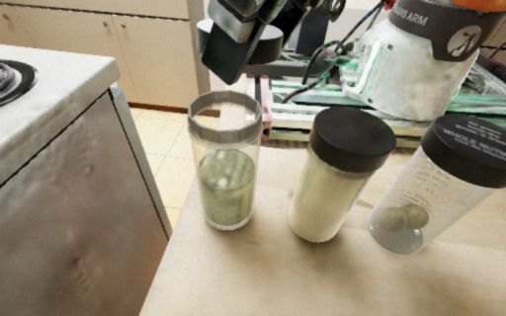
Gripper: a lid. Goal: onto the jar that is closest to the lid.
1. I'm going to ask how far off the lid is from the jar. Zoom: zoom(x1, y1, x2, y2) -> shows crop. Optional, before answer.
zoom(140, 0, 320, 180)
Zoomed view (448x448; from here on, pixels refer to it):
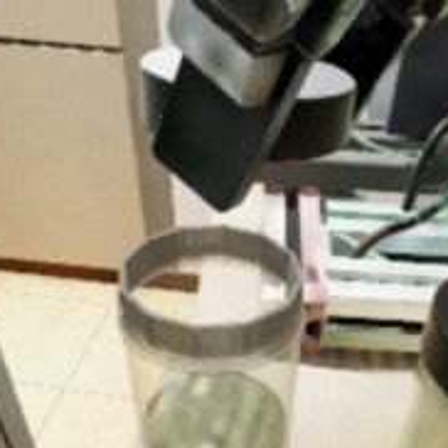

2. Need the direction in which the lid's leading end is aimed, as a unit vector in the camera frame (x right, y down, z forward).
[-0.10, 0.76, 0.64]

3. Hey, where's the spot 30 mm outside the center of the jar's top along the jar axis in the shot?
(209, 145)

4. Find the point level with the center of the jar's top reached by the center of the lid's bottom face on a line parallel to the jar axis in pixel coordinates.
(245, 213)

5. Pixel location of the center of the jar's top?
(212, 270)

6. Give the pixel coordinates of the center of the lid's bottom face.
(246, 125)

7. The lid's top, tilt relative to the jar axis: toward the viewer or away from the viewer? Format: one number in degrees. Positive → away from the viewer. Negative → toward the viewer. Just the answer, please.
5

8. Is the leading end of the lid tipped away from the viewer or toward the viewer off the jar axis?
Toward

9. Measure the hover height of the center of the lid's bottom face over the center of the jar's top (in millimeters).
23.4 mm

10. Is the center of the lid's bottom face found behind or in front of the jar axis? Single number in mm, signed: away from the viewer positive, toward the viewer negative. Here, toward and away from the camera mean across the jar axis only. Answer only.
28.2

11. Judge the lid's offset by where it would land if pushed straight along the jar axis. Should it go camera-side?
Yes.

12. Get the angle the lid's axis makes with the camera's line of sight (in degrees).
74°

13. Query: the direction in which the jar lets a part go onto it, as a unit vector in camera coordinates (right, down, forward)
[-0.06, 0.71, 0.71]
